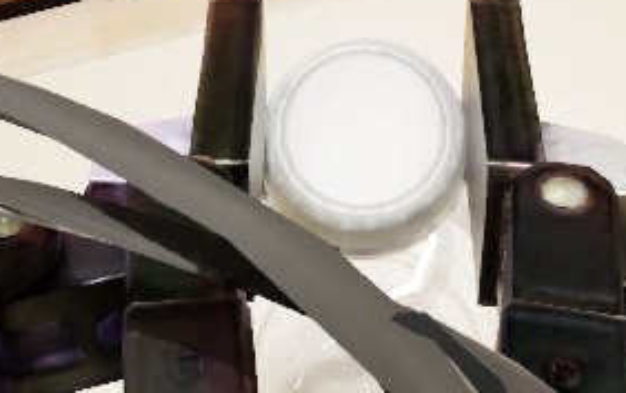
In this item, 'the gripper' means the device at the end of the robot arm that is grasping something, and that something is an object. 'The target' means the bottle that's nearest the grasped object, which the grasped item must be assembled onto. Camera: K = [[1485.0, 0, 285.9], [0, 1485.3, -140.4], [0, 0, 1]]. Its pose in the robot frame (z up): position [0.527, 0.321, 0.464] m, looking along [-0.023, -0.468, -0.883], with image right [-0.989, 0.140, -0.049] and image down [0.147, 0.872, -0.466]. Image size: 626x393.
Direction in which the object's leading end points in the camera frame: [0.03, 0.45, 0.89]
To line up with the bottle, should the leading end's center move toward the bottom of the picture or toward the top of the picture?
Up
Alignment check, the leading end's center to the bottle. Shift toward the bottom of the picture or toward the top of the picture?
Up
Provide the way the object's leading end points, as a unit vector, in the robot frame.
[0.01, -0.03, -1.00]
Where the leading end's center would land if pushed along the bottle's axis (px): (363, 259)
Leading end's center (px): (361, 152)
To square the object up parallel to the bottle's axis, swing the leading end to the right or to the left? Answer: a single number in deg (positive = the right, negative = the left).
0.9
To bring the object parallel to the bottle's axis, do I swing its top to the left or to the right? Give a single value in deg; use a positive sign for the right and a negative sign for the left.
-0.9
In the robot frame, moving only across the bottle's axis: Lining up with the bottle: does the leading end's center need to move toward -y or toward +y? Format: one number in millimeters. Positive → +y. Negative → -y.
-3.8
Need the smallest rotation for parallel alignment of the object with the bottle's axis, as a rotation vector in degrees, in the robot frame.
[1, 1, 0]
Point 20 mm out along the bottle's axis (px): (366, 207)
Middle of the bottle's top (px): (366, 236)
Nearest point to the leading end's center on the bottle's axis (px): (365, 124)
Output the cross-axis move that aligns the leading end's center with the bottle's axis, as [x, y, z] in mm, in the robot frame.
[-1.2, -3.8, 0.0]
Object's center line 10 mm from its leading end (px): (362, 131)
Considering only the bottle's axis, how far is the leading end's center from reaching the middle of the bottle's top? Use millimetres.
Hard to tell when looking along the axis: probably 52 to 80 mm. A side view would settle it.
